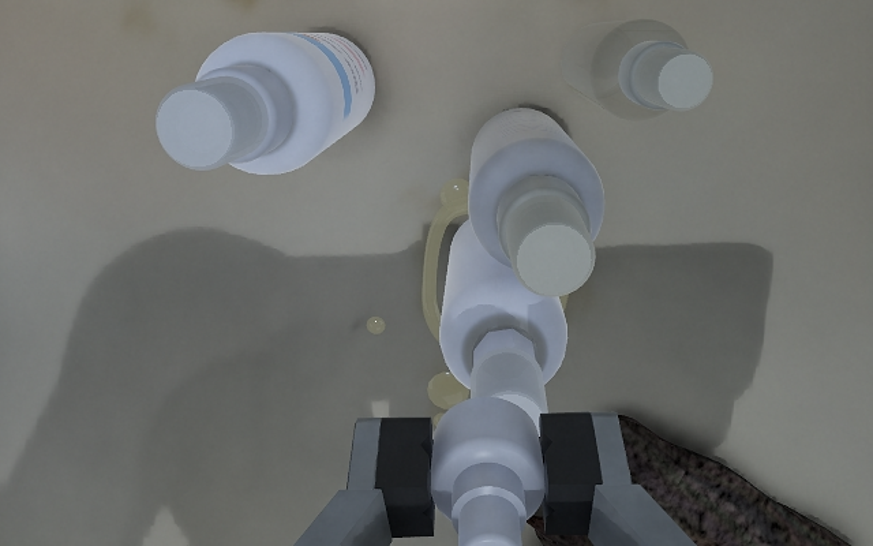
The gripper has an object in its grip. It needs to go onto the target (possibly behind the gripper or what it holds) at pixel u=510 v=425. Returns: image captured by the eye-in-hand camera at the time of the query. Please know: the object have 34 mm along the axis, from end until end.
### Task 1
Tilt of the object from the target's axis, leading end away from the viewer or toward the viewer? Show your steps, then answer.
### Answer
If it were straight, the object would be seen about 31° from end-on
It's seen about 34° from end-on
Its back end leans 34 - 31 = 3° away from the viewer, so its leading end points toward the viewer
Answer: Toward
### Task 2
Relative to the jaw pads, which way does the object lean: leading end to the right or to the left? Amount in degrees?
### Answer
0°
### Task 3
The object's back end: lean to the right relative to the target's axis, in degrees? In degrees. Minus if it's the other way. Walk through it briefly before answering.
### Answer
Leading end at [486, 442]
20 mm back along its center line: [488, 506]
If it were straight, that would be at [487, 501]
The difference has a component of 1.2 px to the right
At about 5.55 px/mm, that's 1.2 / 5.55 = 0.2 mm
Its back end leans asin(0.2 / 20) = 1° that way, so its leading end points to the left
Answer: 1
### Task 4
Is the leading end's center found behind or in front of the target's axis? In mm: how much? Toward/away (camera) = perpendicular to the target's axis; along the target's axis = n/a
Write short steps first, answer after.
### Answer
Leading end at [486, 442], target at [510, 425]
Gap along the axis ≈ 12.2 mm
Pushed straight on, it lands at [485, 413]
Its miss has a component of 12.0 px toward the viewer
Scale that way ≈ 4.0 px/mm
Offset = 12.0 / 4.0 = 3.0 mm
Answer: 3.0 mm in front
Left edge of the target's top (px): [473, 426]
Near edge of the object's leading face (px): [483, 396]
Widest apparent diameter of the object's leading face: 106 px
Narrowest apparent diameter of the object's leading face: 90 px
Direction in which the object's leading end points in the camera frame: [0.04, -0.36, 0.93]
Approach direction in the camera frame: [0.06, -0.31, 0.95]
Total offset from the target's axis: 6.1 mm
